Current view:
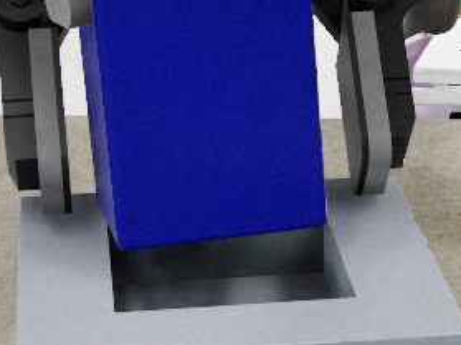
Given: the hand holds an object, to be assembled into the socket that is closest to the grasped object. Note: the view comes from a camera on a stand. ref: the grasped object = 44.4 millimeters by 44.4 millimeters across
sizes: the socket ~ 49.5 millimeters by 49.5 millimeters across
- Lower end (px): (208, 215)
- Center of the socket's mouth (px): (225, 258)
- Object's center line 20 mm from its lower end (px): (200, 125)
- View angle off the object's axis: 75.9 degrees
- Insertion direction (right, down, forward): [0.03, 0.91, 0.42]
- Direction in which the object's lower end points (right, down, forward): [0.08, 0.95, 0.30]
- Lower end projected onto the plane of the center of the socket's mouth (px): (209, 236)

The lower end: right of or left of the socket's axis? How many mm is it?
Left, 3.3 mm

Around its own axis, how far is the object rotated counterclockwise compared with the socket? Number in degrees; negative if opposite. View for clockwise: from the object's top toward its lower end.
+5.2

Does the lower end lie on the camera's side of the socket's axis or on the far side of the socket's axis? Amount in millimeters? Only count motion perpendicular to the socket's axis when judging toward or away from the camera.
Far side, 12.7 mm

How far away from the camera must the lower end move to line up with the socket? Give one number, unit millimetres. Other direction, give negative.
-12.7

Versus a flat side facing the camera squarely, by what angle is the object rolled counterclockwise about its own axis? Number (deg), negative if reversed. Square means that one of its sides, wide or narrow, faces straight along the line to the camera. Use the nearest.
+8.0

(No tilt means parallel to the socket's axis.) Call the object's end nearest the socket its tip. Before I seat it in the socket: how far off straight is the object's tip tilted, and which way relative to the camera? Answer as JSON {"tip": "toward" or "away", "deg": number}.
{"tip": "toward", "deg": 7.6}

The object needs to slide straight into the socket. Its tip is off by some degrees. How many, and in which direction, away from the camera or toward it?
7.6 degrees, toward the camera.

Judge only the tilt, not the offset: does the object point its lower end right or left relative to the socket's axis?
Right

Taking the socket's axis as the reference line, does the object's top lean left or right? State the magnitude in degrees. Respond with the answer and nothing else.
Left, 2.7 degrees
